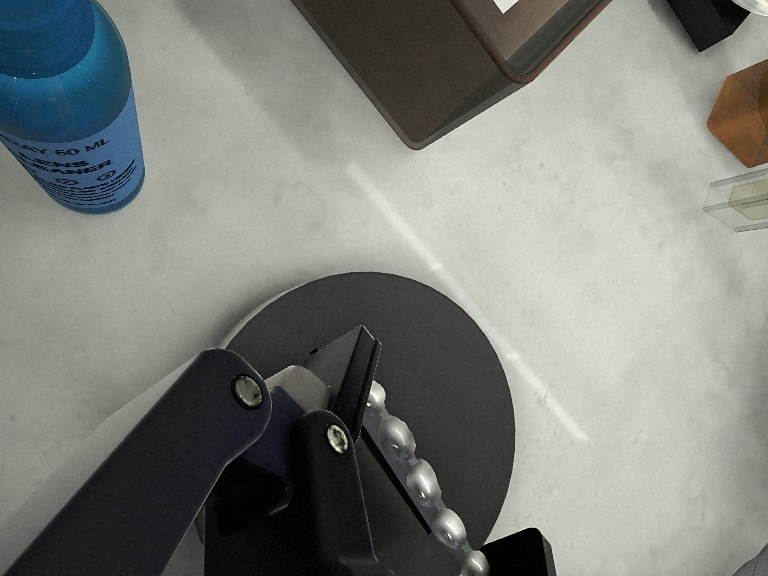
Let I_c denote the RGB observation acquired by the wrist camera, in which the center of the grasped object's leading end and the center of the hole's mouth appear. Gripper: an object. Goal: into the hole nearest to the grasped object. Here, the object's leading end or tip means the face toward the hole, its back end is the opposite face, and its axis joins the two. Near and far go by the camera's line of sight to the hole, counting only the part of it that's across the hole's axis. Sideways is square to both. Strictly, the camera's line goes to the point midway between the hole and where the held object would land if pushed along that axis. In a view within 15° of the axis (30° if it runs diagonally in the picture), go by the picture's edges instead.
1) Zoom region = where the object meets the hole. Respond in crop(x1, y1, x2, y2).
crop(210, 260, 510, 560)
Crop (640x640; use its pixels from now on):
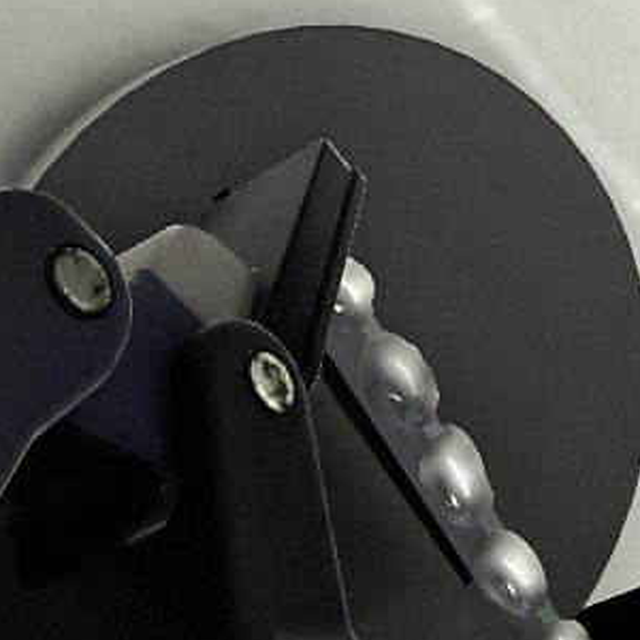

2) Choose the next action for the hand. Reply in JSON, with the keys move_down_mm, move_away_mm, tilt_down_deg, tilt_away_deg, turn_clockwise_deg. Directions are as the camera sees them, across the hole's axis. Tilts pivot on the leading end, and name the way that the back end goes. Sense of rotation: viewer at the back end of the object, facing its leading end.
{"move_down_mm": 0.4, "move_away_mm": 0.3, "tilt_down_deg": -4, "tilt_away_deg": 1, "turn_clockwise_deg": 0}
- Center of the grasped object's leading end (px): (367, 401)
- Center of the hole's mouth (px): (348, 394)
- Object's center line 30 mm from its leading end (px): (448, 465)
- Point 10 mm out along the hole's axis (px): (373, 408)
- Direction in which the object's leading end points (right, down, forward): [-0.34, 0.03, 0.94]

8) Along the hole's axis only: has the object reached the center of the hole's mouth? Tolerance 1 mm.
No
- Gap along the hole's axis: 7.9 mm
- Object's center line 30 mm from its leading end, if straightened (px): (459, 452)
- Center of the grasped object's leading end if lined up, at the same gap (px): (368, 405)
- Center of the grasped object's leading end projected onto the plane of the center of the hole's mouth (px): (348, 391)
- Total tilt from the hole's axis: 4°
